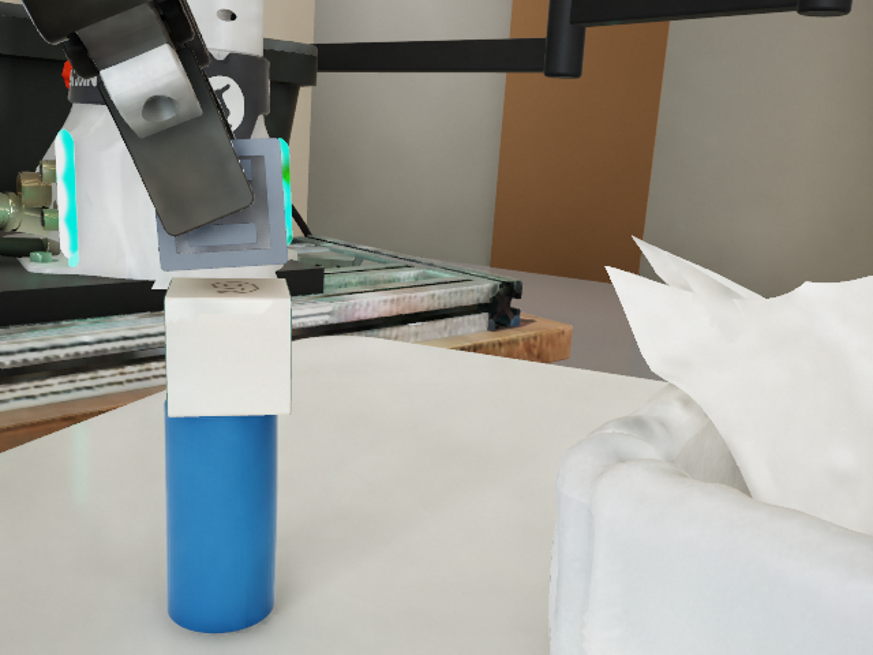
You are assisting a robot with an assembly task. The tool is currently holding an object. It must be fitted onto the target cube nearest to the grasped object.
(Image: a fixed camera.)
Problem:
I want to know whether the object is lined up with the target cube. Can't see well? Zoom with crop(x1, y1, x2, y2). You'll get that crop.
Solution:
crop(110, 140, 340, 370)
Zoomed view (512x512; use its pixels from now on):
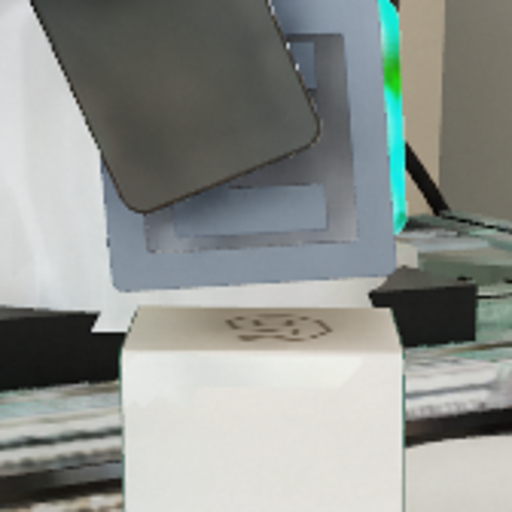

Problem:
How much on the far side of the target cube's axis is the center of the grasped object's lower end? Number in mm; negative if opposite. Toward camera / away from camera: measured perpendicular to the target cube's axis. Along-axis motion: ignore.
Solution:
3

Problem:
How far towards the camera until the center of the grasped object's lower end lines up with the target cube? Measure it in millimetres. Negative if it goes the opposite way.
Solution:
3

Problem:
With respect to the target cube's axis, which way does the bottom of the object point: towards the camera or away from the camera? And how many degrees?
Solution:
towards, 4°

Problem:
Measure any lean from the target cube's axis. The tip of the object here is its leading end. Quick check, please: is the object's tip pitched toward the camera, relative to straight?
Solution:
Yes

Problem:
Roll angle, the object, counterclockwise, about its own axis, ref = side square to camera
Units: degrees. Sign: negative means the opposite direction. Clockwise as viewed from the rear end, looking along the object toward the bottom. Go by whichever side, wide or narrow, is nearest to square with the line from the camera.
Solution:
-2

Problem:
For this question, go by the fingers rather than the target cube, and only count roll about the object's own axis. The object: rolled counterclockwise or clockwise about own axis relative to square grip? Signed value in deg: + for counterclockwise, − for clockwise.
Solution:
2

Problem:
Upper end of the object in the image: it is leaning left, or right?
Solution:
left

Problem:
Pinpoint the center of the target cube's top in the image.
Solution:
(265, 326)

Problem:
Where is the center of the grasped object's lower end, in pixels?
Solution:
(260, 272)

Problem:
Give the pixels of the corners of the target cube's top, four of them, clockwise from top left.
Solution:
(136, 301), (392, 306), (406, 353), (116, 348)

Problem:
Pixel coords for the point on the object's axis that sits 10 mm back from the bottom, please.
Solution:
(253, 185)

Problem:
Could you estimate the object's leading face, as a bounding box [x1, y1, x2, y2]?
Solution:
[112, 255, 398, 293]

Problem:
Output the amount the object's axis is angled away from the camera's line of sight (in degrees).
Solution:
85°

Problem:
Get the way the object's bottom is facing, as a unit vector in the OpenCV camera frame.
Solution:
[0.04, 0.99, 0.17]

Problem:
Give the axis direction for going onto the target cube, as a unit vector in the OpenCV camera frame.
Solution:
[-0.06, 0.97, 0.22]

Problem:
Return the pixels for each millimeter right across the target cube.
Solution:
9.0

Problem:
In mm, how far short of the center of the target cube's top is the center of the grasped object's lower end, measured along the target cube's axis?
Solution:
6 mm

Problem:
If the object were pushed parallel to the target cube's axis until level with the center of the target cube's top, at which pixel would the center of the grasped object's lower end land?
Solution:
(260, 320)
